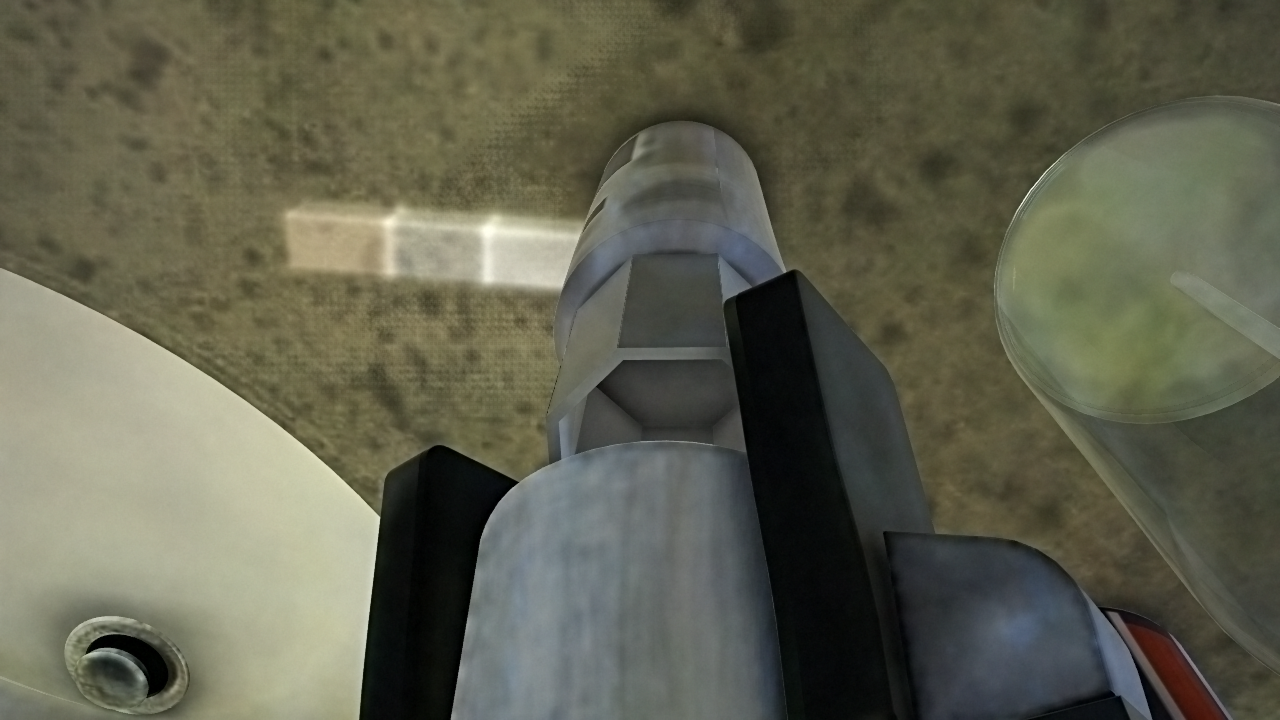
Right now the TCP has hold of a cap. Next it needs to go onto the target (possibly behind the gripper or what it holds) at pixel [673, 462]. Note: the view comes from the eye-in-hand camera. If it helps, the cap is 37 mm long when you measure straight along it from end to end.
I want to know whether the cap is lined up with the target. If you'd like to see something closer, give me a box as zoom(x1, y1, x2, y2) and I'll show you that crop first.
zoom(300, 100, 920, 720)
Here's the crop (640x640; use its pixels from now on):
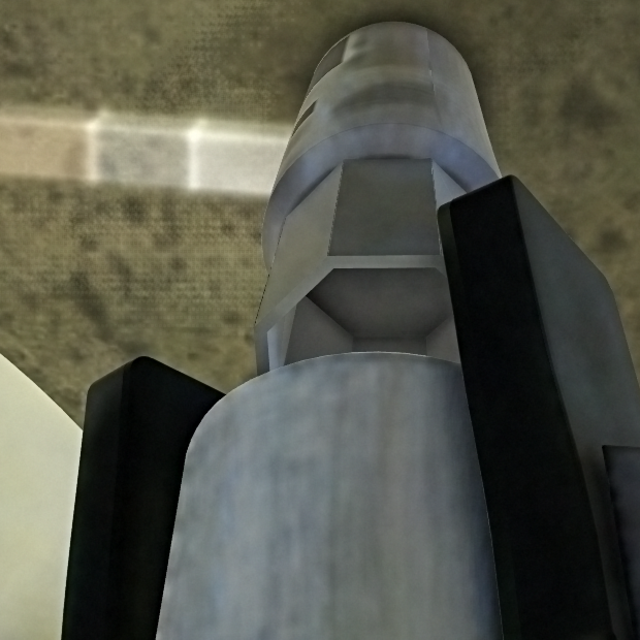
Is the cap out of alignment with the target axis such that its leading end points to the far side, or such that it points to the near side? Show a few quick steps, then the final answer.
Leading end at [378, 461]
10 mm back along its center line: [375, 559]
If it were straight, that would be at [376, 531]
The difference has a component of 33.0 px to the far side
At about 9.41 px/mm, that's 33.0 / 9.41 = 3.5 mm
Its back end leans asin(3.5 / 10) = 20° that way, so its leading end points to the near side
So: near side
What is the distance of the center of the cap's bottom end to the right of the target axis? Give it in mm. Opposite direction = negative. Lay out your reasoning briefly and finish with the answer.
Leading end at [378, 461], target at [385, 374]
Gap along the axis ≈ 15.8 mm
Pushed straight on, it lands at [381, 375]
Its miss has a component of 4.4 px left
Scale that way ≈ 9.27 px/mm
Offset = 4.4 / 9.27 = 0.5 mm
So: -0.5
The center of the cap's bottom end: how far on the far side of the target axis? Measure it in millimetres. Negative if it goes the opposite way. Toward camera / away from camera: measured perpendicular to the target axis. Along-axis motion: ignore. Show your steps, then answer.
Leading end at [378, 461], target at [385, 374]
Gap along the axis ≈ 15.8 mm
Pushed straight on, it lands at [381, 375]
Its miss has a component of 1.3 px to the far side
Scale that way ≈ 8.06 px/mm
Offset = 1.3 / 8.06 = 0.2 mm
So: 0.2
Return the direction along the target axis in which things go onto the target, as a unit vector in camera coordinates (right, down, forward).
[0.04, -0.41, 0.91]
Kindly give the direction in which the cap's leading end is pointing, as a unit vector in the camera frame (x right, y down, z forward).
[0.05, -0.70, 0.71]
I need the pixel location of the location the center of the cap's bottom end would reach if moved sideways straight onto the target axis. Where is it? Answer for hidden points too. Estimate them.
[384, 460]
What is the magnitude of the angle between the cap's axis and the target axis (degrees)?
21°
